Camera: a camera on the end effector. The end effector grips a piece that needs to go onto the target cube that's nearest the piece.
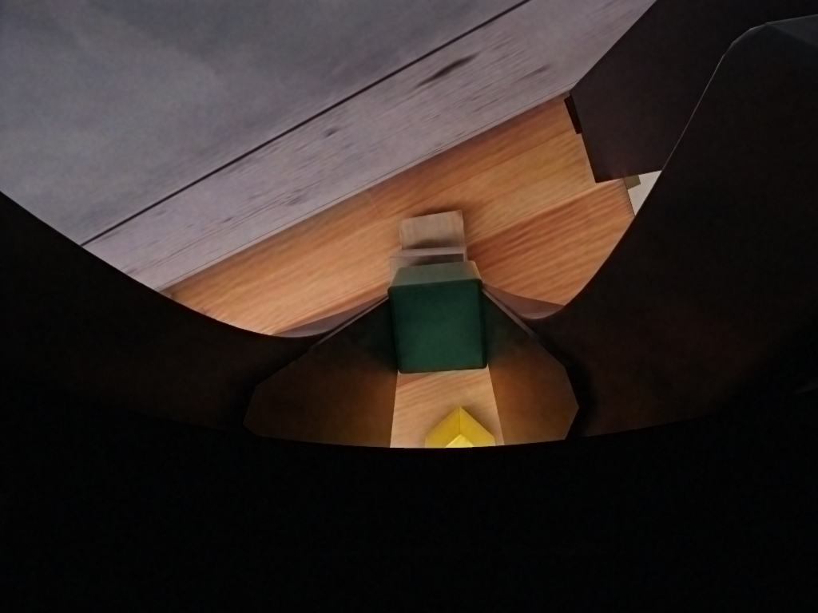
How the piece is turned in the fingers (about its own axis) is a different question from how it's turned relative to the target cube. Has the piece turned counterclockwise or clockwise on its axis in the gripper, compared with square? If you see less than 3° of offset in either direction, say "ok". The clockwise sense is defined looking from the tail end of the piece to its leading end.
ok
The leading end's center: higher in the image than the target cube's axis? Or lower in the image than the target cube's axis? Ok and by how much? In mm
Lower, 2 mm
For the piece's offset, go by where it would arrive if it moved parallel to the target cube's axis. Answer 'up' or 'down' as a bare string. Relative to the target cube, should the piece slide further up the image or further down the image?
up
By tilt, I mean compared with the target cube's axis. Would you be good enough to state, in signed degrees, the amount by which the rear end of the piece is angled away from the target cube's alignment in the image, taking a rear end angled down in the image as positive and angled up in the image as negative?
+5°
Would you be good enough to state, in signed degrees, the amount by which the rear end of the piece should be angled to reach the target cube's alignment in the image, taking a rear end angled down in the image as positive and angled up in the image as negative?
-5°
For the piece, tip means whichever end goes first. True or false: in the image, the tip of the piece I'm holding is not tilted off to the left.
False
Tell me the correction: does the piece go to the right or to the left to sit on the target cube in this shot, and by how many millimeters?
To the left, 5 millimeters
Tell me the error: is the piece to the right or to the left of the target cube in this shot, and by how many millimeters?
To the right, 5 millimeters
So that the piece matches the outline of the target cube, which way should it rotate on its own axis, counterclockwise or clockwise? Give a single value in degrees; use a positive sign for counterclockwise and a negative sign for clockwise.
-2
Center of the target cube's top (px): (427, 293)
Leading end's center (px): (439, 301)
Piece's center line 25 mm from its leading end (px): (438, 326)
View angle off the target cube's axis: 13°
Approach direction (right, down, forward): [0.11, -0.24, 0.96]
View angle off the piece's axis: 18°
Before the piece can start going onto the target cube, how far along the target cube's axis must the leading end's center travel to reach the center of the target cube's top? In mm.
Hard to tell when looking along the axis: probably 0 to 10 mm. A look from the side would settle it.
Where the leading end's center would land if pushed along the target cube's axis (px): (439, 299)
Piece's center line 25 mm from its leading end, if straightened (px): (436, 319)
